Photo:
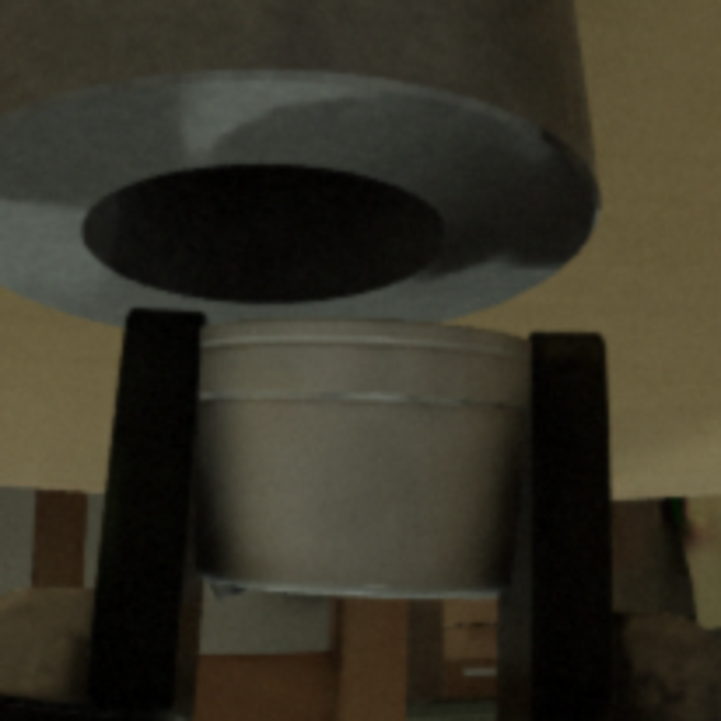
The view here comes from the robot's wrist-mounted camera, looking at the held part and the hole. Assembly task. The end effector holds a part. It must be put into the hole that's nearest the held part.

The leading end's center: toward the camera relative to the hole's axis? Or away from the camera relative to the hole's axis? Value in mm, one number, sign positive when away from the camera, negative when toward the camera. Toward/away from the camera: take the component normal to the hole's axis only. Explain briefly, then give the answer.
Leading end at [364, 344], hole at [264, 243]
Gap along the axis ≈ 10.4 mm
Pushed straight in, it lands at [361, 243]
Its miss has a component of 1.4 px away from the camera
Scale that way ≈ 3.81 px/mm
Offset = 1.4 / 3.81 = 0.4 mm
Answer: +0.4

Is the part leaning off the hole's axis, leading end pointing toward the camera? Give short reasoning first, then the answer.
If it were straight, the part would be seen about 73° from end-on
It's seen about 82° from end-on
Its tail end leans 82 - 73 = 9° away from the camera, so its leading end points toward the camera
Answer: Yes

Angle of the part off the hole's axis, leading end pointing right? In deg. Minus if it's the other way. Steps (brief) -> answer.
Leading end at [364, 344]
20 mm back along its center line: [354, 552]
If it were straight, that would be at [369, 550]
The difference has a component of 13.4 px left
At about 10.94 px/mm, that's 13.4 / 10.94 = 1.2 mm
Its tail end leans asin(1.2 / 20) = 3° that way, so its leading end points right
Answer: +3

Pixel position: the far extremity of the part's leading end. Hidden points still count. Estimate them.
[360, 364]

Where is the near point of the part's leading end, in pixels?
[370, 317]

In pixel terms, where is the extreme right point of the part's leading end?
[534, 349]

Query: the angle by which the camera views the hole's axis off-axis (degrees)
68 deg

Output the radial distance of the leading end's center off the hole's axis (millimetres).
9.6 mm
